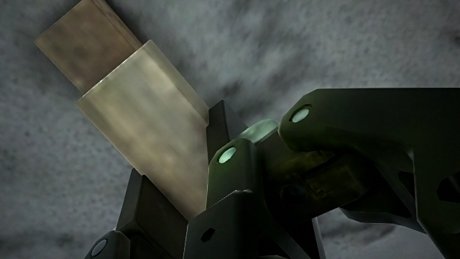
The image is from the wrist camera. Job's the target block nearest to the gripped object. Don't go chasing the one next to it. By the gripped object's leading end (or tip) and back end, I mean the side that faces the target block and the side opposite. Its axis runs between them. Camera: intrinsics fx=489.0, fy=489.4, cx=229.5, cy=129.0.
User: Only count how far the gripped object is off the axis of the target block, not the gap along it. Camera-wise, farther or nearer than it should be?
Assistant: Farther

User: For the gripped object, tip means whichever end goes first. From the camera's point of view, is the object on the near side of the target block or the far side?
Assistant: The far side.

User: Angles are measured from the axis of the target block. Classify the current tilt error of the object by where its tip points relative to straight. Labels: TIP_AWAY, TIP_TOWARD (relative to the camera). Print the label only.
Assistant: TIP_AWAY

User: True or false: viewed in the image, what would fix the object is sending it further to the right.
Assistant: False

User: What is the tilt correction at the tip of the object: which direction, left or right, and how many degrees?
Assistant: Left, 4.7°

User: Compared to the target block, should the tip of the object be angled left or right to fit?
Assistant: Left.

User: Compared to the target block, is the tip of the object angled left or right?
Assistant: Right.
